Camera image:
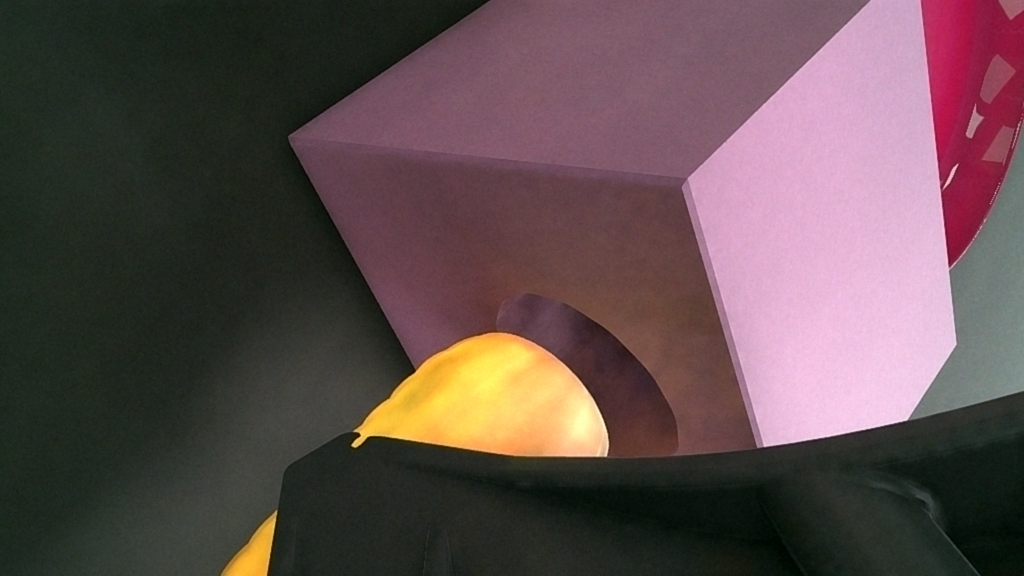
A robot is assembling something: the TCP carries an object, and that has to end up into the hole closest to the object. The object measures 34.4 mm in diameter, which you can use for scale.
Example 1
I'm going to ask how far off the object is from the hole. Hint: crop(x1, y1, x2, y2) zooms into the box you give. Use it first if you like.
crop(350, 136, 790, 576)
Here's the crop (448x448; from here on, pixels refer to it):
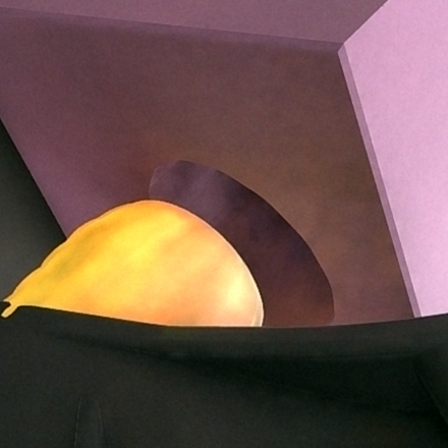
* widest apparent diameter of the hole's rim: 234 px
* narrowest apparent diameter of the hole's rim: 105 px

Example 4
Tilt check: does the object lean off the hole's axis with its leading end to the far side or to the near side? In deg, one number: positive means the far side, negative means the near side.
-13

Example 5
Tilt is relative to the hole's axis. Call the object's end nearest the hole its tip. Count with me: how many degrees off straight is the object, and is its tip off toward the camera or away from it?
13 degrees, toward the camera.
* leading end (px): (219, 239)
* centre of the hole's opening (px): (236, 252)
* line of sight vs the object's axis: 76°
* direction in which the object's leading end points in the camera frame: [0.69, -0.67, 0.26]
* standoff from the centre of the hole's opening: 2 mm
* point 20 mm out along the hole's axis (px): (154, 339)
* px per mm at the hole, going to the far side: 2.8

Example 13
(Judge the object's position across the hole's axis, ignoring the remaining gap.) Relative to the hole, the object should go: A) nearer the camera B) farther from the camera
B

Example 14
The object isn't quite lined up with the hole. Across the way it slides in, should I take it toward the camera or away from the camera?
away
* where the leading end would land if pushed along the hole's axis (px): (227, 231)
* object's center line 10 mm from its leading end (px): (175, 284)
